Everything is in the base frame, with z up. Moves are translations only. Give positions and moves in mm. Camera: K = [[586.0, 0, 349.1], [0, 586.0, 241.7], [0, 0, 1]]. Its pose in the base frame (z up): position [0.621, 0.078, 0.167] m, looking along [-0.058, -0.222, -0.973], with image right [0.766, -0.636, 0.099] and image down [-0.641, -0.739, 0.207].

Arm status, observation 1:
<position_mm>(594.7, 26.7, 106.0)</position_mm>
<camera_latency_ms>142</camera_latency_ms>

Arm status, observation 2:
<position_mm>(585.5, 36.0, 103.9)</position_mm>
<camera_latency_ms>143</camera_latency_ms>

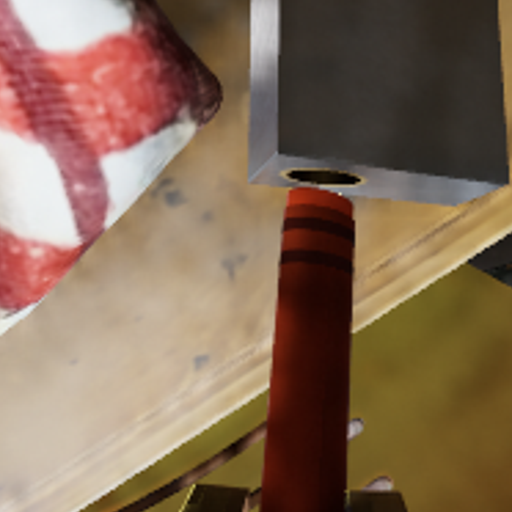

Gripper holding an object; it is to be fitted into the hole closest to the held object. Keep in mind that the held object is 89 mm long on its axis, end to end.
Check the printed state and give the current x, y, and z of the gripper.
(585.5, 36.0, 103.9)
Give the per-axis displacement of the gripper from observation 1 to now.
(-9.2, 9.3, -2.1)
